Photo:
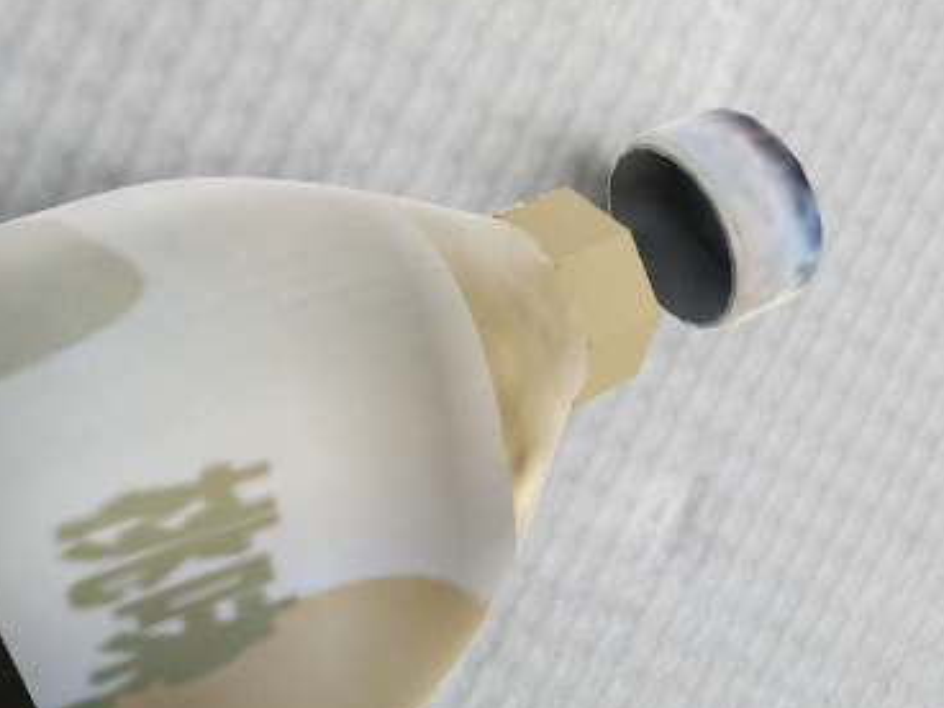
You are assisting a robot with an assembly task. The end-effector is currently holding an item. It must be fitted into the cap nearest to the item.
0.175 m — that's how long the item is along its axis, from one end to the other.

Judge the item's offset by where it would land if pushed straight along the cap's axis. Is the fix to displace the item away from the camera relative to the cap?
Yes
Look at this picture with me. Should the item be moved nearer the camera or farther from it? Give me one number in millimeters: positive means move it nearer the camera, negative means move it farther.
-16 mm
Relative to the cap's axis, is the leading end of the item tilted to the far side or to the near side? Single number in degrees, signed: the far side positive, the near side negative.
15
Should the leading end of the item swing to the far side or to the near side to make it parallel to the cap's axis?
Near side
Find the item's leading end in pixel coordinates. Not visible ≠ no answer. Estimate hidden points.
(576, 285)
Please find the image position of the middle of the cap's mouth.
(666, 237)
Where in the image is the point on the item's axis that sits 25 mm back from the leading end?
(442, 346)
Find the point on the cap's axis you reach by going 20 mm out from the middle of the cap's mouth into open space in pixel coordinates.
(565, 280)
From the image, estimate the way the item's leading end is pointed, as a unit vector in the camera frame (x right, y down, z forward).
[0.83, -0.31, 0.45]
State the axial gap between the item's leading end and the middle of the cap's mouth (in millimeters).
26
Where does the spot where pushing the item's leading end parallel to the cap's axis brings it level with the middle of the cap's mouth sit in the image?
(720, 223)
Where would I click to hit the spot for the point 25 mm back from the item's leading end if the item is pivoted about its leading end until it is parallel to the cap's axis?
(424, 350)
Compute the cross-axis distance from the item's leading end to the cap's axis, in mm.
16
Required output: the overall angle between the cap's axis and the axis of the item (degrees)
15
